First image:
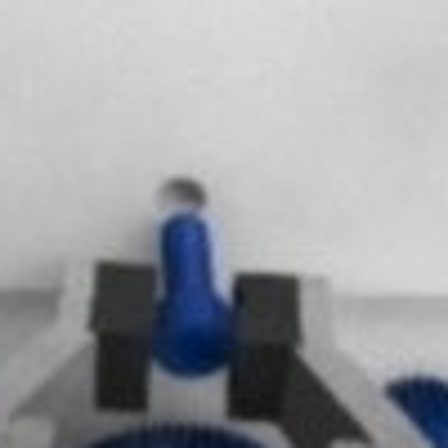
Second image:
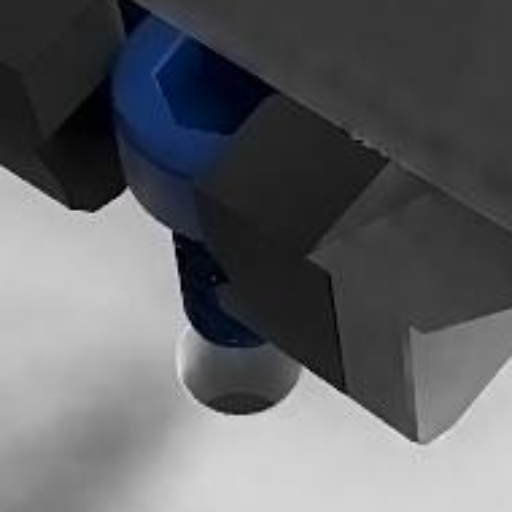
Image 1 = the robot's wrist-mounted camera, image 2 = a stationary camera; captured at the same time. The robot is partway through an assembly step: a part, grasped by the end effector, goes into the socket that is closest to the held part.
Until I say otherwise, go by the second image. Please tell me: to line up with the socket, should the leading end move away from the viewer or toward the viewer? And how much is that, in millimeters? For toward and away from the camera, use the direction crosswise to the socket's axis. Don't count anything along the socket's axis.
0 mm

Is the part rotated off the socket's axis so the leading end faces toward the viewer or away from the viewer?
away

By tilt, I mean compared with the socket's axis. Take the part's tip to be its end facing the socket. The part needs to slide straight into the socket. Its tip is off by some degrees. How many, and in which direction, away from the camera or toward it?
4 degrees, away from the camera.

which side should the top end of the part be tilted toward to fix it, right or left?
right

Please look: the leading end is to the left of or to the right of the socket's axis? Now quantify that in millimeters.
0 mm
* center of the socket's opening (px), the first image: (180, 200)
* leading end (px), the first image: (184, 231)
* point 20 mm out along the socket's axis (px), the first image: (185, 269)
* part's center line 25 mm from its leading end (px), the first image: (192, 338)
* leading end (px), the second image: (242, 300)
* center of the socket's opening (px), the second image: (239, 359)
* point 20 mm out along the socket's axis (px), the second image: (239, 212)
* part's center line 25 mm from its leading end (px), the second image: (223, 108)
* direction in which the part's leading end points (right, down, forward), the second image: [0.07, 0.37, 0.93]
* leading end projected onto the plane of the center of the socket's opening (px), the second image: (242, 363)
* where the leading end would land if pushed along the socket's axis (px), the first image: (182, 200)

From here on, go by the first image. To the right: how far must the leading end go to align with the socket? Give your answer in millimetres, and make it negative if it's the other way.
0

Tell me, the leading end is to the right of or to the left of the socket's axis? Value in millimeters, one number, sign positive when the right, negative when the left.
0
